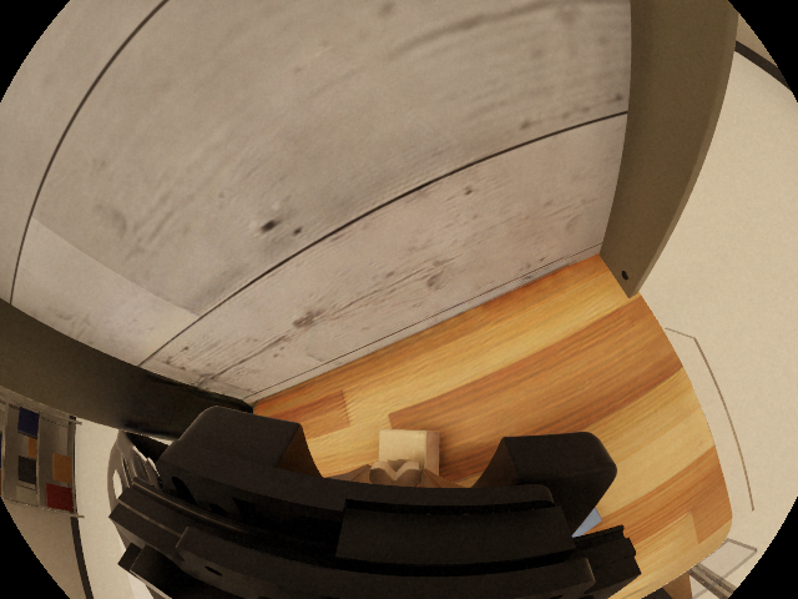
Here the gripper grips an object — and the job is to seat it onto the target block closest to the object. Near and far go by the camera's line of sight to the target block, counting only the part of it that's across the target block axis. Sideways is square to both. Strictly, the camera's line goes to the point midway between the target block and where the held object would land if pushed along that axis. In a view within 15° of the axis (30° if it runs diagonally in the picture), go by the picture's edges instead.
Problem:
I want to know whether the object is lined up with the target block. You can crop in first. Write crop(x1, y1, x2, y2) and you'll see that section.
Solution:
crop(290, 399, 490, 599)
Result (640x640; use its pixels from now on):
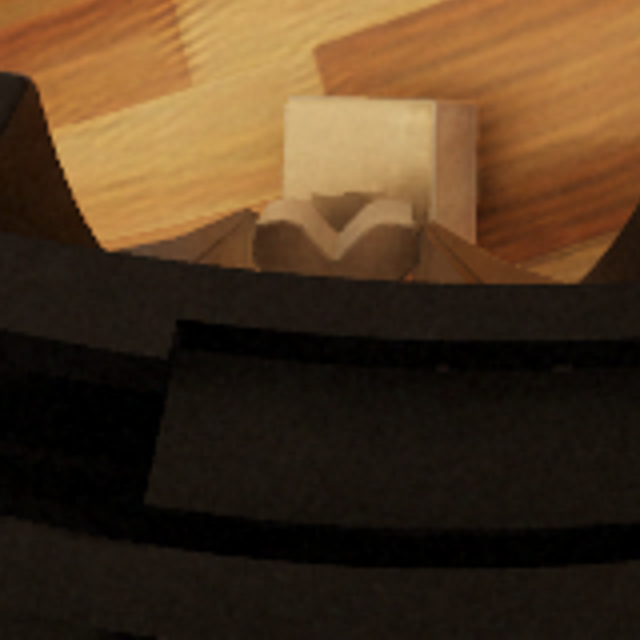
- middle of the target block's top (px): (354, 178)
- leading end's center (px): (336, 267)
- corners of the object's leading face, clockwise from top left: (263, 195), (413, 199), (409, 334), (260, 330)
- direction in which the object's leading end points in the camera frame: [0.01, 0.37, 0.93]
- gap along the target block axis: 7.3 mm
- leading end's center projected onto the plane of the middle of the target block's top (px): (352, 262)
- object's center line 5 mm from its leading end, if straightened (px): (325, 270)
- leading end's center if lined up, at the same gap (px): (338, 180)
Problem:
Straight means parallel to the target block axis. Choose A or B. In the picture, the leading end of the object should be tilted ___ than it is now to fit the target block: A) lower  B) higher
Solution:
A
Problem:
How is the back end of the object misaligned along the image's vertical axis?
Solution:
Tilted down
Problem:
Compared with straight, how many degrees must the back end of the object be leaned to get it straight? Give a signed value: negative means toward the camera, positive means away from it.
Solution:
+20°
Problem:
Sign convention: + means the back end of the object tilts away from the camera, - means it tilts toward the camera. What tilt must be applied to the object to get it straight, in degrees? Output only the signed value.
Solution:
+20
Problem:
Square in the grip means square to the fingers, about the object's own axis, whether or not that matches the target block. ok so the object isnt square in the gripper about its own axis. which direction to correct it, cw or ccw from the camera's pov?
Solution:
cw
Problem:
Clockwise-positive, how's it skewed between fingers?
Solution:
-3°
